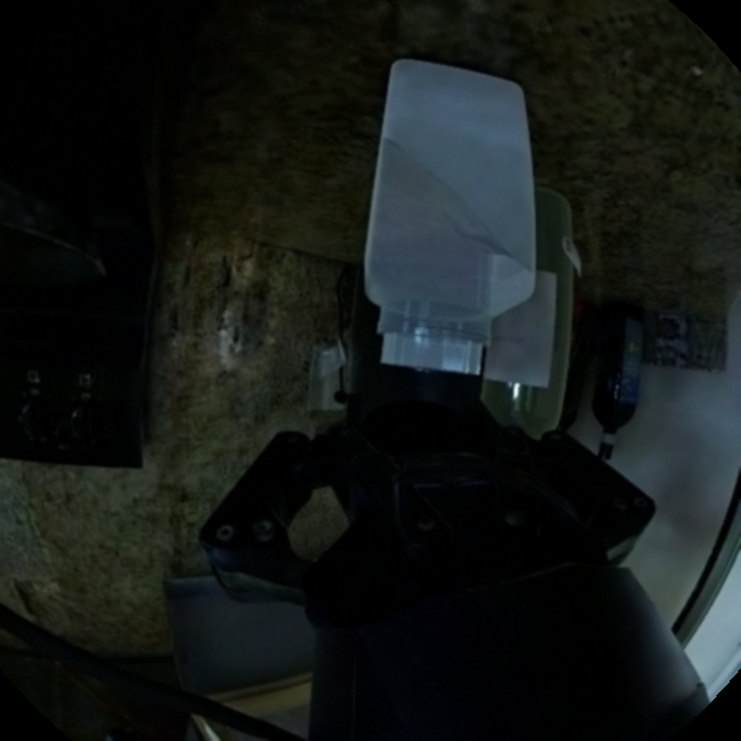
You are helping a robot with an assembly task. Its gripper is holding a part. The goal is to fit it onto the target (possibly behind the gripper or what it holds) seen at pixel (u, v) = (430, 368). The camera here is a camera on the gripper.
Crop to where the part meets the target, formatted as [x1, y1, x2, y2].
[320, 300, 530, 510]
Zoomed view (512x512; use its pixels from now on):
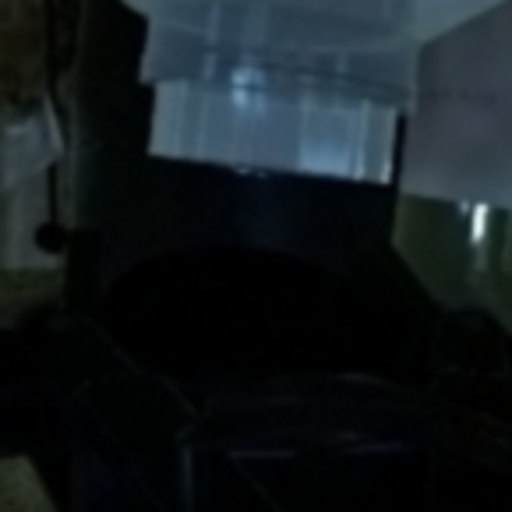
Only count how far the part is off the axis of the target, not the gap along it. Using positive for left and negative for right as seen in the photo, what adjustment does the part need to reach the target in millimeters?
-1.7 mm
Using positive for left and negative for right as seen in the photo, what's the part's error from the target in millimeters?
+1.7 mm
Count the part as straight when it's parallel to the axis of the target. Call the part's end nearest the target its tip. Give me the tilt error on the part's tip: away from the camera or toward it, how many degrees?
Toward the camera, 22°
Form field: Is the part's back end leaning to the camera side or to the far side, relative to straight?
The back end leans 22° to the far side.
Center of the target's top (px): [269, 167]
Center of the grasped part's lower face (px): [241, 312]
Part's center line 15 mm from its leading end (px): [234, 373]
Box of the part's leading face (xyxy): [98, 243, 382, 405]
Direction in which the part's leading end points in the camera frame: [0.02, -0.91, -0.40]
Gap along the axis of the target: 28.0 mm
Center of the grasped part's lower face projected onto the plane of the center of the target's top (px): [260, 167]
